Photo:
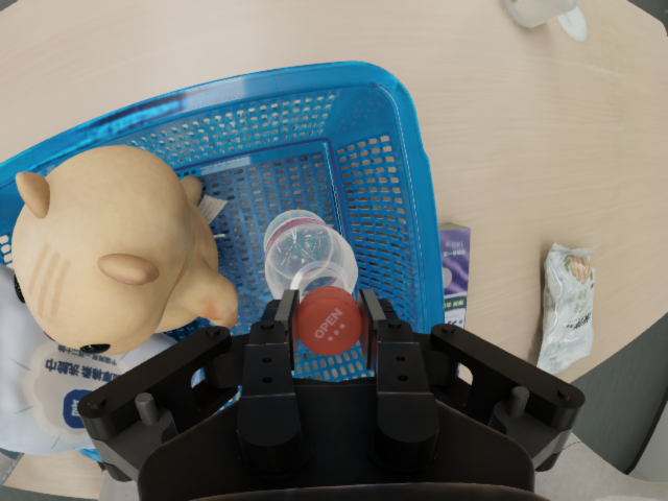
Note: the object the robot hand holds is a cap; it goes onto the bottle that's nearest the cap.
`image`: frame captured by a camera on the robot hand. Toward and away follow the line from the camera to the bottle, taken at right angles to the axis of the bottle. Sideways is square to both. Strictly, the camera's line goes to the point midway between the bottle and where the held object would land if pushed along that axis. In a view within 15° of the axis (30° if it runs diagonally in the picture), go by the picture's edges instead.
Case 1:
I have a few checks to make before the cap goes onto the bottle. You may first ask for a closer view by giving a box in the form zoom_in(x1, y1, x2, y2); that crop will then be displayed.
zoom_in(250, 240, 370, 360)
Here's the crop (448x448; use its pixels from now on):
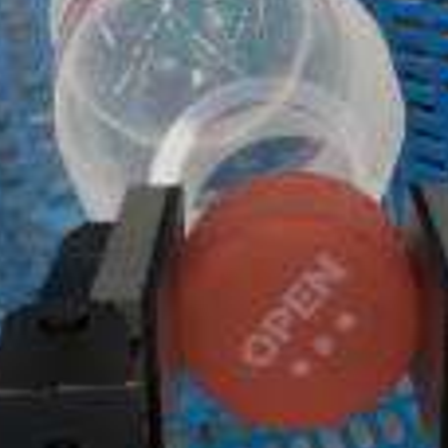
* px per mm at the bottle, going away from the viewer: 6.8
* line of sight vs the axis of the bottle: 21°
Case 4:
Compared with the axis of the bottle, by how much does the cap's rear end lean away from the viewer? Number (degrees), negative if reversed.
-5
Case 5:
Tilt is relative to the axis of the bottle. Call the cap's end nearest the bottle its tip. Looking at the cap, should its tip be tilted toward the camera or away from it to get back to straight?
toward
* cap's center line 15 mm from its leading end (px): [297, 331]
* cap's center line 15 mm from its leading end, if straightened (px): [319, 331]
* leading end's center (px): [294, 280]
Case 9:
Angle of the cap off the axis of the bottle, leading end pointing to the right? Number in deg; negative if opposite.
+8
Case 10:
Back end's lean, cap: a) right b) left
b
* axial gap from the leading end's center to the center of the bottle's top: 18.2 mm
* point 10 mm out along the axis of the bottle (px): [279, 217]
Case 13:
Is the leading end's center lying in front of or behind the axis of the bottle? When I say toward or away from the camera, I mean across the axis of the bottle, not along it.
behind
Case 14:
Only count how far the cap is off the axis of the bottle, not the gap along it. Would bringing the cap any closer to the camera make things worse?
No
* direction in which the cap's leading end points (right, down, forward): [-0.03, -0.20, 0.98]
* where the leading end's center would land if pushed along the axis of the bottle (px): [270, 229]
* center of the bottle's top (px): [267, 192]
